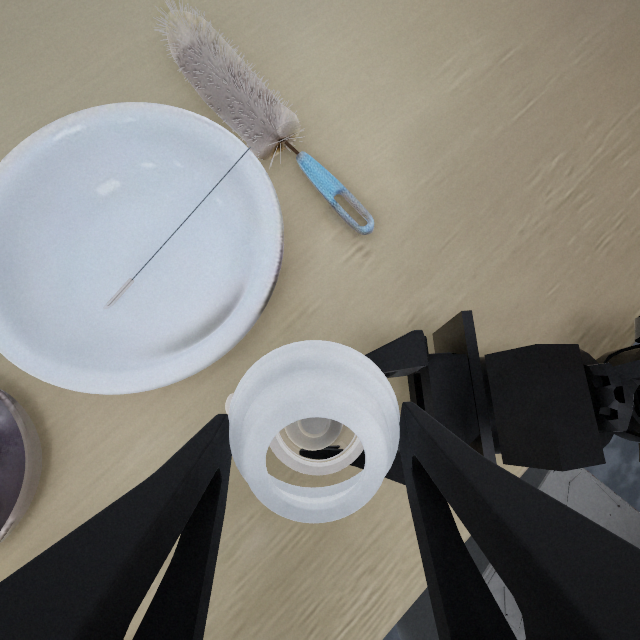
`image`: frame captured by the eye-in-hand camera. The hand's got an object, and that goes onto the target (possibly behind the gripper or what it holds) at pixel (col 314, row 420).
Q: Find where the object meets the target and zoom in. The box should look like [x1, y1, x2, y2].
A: [150, 270, 450, 570]
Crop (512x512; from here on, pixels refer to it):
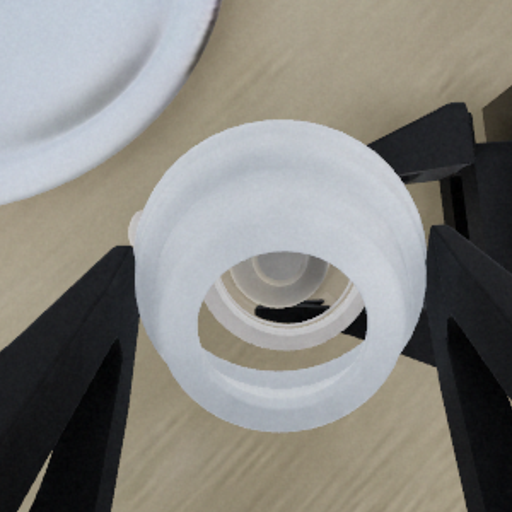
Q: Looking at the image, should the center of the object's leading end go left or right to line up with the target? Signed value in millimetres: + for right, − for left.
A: 0.4
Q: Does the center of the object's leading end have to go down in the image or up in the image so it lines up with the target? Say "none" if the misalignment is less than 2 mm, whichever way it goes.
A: none
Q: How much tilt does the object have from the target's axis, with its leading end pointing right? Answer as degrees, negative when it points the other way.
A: 0
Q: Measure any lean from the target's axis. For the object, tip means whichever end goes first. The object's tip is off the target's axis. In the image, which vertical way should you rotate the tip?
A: Down
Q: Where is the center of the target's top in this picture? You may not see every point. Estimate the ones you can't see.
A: [280, 256]
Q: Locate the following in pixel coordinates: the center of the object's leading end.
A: [280, 256]
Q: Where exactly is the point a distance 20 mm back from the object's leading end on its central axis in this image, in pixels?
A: [282, 318]
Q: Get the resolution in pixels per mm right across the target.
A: 4.7
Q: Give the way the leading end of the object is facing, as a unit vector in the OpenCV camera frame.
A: [-0.03, -0.20, 0.98]
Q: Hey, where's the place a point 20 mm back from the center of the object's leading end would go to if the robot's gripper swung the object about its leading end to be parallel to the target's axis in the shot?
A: [282, 260]
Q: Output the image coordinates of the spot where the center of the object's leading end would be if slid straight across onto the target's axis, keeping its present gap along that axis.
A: [282, 259]
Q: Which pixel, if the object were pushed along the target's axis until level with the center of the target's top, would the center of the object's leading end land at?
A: [278, 254]
